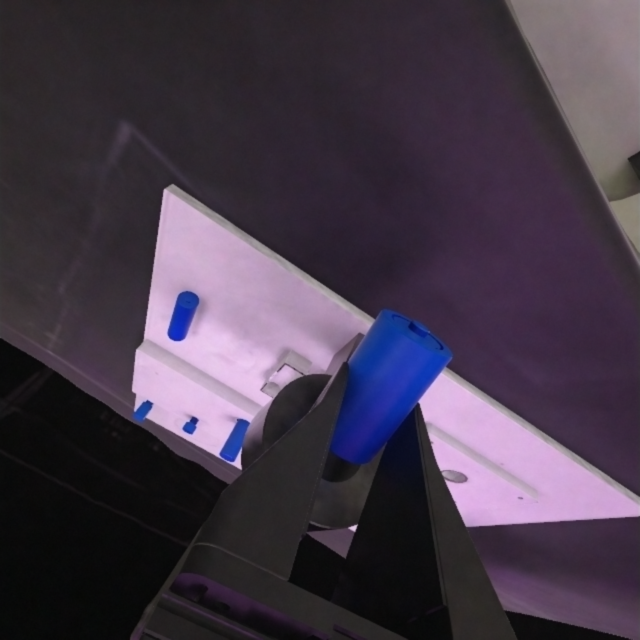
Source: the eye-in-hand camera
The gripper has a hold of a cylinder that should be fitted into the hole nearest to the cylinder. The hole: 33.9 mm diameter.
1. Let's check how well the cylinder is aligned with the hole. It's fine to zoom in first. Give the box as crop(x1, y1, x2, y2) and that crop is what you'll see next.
crop(270, 270, 530, 530)
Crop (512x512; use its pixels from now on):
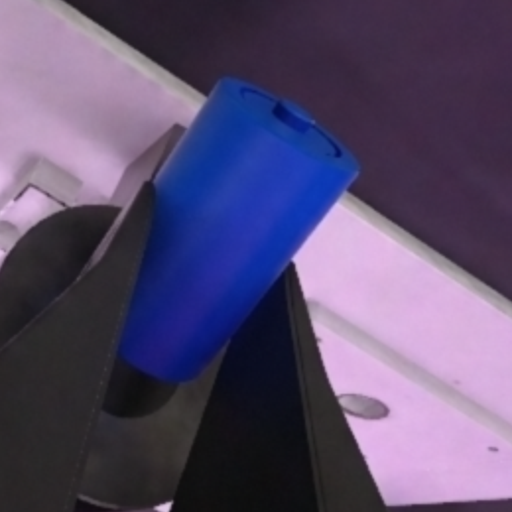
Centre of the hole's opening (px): (124, 338)
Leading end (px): (144, 324)
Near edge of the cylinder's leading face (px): (96, 335)
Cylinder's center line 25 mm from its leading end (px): (202, 242)
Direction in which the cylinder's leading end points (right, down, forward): [-0.48, 0.82, 0.31]
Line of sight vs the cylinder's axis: 58°
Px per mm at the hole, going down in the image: 4.5
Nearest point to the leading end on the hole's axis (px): (140, 330)
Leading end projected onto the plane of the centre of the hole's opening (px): (128, 332)
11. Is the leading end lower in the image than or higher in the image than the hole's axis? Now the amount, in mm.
0.8 mm higher
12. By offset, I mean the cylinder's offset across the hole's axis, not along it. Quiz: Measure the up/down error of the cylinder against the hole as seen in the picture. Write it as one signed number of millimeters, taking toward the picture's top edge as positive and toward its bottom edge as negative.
+0.8 mm
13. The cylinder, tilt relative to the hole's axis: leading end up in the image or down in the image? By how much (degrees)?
23° down
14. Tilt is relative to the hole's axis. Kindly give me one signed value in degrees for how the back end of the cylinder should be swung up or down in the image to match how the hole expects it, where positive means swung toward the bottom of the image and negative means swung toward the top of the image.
+23°
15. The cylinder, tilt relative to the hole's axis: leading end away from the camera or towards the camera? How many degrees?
20° towards
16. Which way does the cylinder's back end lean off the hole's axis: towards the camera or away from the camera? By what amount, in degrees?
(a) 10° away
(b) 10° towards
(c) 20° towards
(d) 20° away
d
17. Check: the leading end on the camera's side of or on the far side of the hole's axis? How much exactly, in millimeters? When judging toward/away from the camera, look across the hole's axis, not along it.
1.6 mm to the far side
